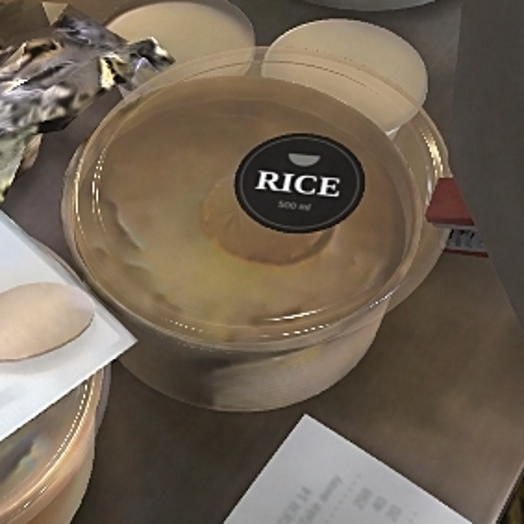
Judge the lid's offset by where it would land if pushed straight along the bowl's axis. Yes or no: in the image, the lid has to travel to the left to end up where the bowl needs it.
Yes
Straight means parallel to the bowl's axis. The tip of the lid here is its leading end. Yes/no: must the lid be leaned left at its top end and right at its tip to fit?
no
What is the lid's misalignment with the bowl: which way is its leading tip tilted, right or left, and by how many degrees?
Right, 6 degrees
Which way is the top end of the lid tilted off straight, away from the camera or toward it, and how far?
Toward the camera, 2 degrees
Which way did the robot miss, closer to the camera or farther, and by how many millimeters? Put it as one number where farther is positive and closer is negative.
-3 mm
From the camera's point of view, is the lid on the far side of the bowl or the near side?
The near side
